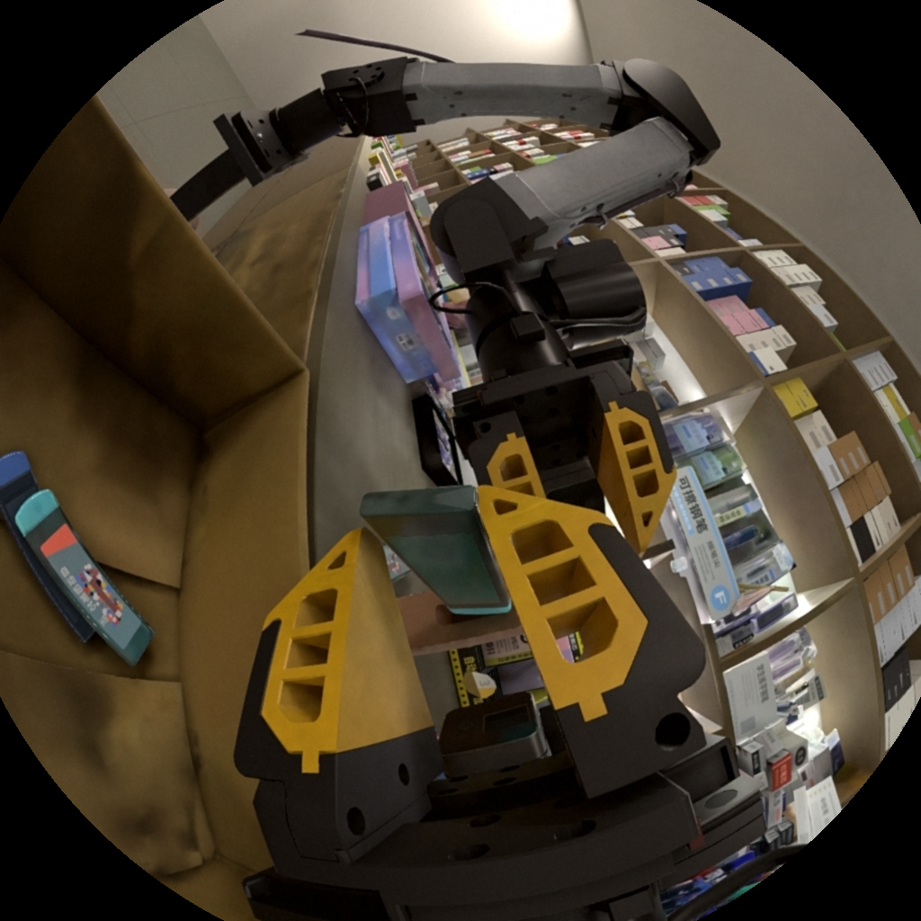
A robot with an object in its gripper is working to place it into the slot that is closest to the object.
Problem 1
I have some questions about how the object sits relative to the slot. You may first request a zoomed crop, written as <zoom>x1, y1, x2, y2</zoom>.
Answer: <zoom>340, 470, 560, 690</zoom>
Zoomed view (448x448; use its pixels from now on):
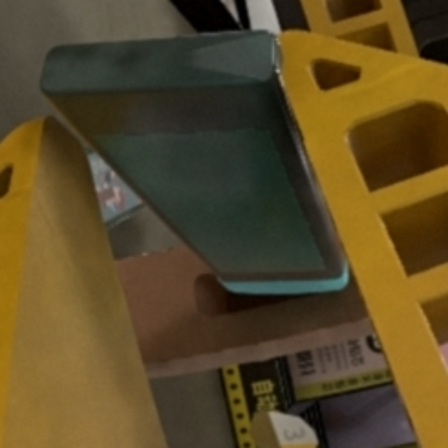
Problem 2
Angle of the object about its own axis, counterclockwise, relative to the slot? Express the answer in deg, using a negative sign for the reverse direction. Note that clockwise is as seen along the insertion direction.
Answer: -11.1
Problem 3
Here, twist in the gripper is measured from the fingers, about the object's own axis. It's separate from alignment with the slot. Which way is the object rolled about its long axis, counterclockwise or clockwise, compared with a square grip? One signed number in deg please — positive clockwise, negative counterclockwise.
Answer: 15.9
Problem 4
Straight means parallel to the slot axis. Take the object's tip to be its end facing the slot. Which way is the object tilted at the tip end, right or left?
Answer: Left
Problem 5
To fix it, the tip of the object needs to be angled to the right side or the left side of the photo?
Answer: It needs to be angled to the right side.
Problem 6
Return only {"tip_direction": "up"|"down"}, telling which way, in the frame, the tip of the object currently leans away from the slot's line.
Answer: {"tip_direction": "down"}
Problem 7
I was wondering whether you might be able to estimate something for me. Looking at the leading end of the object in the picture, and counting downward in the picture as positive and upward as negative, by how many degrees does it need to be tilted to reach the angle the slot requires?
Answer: -3.6°
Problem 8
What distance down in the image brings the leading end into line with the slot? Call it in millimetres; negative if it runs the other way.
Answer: 1
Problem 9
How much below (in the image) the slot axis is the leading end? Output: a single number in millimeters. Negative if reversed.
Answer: -1
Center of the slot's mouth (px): (256, 284)
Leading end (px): (289, 279)
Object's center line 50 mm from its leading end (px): (252, 222)
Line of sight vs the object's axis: 15.6°
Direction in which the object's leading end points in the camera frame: [0.20, 0.59, 0.78]
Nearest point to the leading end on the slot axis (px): (254, 283)
